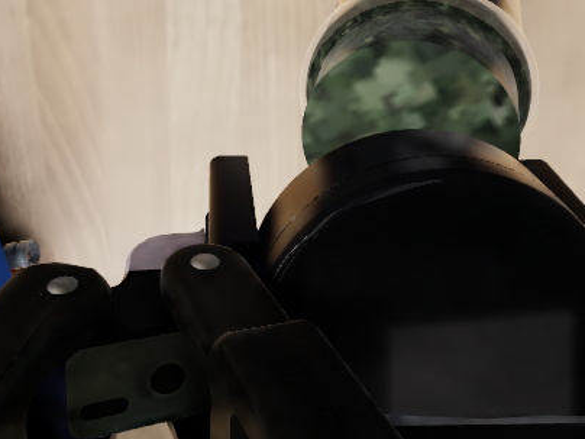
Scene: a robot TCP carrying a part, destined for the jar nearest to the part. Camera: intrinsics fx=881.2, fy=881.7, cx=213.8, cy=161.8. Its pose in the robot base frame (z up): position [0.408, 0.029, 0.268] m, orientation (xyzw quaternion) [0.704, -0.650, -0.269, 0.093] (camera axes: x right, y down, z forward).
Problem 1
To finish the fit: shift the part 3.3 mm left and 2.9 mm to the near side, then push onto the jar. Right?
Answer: Not yet. Tilt the part's rear end 14.0° left and 12.7° to the far side, pivoting on its leading end. Then make that move, and slide it straight on.
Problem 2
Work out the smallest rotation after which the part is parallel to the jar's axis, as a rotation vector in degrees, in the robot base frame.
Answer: [-14, -12, 0]
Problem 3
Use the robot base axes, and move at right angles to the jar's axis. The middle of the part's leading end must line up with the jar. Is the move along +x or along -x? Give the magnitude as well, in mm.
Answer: +x, 2.9 mm
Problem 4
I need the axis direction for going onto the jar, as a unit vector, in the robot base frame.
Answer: [0.00, 0.00, -1.00]
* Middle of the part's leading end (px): (407, 283)
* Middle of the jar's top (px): (407, 141)
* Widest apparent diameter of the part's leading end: 326 px
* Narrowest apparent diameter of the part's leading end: 289 px
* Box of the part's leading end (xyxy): [246, 127, 568, 422]
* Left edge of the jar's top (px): (300, 127)
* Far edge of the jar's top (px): (395, 230)
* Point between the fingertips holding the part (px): (371, 197)
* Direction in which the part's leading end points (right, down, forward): [0.01, -0.30, 0.95]
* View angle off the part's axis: 27.9°
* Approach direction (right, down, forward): [0.26, -0.48, 0.84]
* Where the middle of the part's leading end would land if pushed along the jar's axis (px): (423, 156)
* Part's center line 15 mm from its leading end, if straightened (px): (399, 346)
